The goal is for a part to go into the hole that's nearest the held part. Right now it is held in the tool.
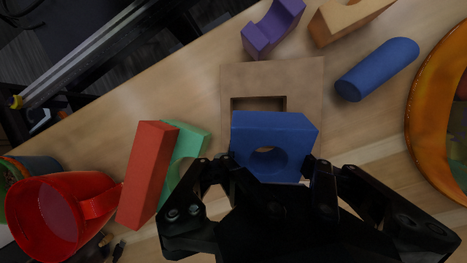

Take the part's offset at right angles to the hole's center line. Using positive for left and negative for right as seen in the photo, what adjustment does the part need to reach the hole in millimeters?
+6.4 mm
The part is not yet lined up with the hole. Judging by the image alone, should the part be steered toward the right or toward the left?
Toward the left
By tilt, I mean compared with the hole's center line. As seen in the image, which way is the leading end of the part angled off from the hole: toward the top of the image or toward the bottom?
top
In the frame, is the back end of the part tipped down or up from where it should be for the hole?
down
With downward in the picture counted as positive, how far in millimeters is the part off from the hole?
+17.1 mm
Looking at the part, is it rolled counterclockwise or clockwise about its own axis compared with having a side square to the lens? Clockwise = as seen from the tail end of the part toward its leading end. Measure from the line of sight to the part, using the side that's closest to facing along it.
Clockwise
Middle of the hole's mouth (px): (257, 124)
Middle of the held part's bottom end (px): (263, 139)
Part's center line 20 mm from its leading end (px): (265, 150)
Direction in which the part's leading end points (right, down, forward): [0.04, -0.52, 0.85]
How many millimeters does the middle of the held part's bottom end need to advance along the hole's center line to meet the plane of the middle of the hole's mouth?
Hard to tell when looking along the axis: about 9 to 30 mm. A look from the side would help.
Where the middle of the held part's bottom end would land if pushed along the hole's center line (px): (261, 136)
